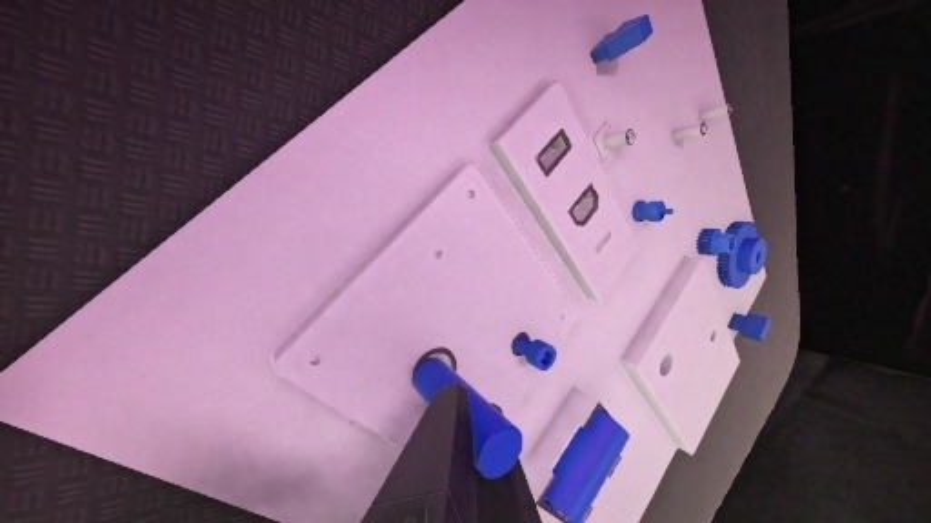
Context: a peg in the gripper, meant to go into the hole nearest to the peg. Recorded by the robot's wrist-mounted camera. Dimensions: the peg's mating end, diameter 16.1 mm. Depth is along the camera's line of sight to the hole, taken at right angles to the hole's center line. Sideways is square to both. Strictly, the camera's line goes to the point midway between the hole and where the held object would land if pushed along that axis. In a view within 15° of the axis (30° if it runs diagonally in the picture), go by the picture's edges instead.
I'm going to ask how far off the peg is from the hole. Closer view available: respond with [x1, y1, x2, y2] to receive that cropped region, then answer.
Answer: [330, 290, 520, 480]
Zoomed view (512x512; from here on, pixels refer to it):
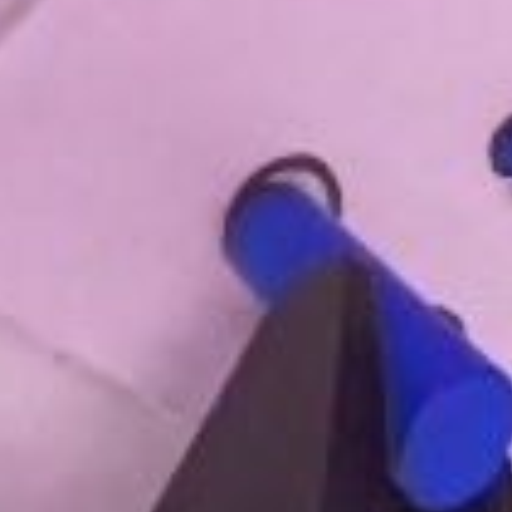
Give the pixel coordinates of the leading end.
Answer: (268, 229)
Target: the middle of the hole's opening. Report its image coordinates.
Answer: (285, 220)
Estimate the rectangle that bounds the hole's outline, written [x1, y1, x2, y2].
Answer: [237, 170, 330, 270]
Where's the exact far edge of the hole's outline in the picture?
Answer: (314, 249)
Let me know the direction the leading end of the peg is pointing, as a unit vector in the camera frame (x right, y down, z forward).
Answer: [-0.52, -0.16, 0.84]
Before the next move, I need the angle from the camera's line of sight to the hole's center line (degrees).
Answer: 37°
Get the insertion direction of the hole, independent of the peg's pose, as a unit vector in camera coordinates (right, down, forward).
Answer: [-0.51, -0.13, 0.85]
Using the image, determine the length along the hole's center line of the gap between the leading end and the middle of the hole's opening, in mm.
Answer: 6 mm
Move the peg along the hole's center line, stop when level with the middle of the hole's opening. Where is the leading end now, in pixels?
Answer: (252, 212)
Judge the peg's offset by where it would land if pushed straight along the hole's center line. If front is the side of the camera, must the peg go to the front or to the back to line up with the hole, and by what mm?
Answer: To the back, 6 mm.
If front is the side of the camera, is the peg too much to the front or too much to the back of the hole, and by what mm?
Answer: Too much to the front, 6 mm.
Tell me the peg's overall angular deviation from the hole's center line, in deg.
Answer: 2°
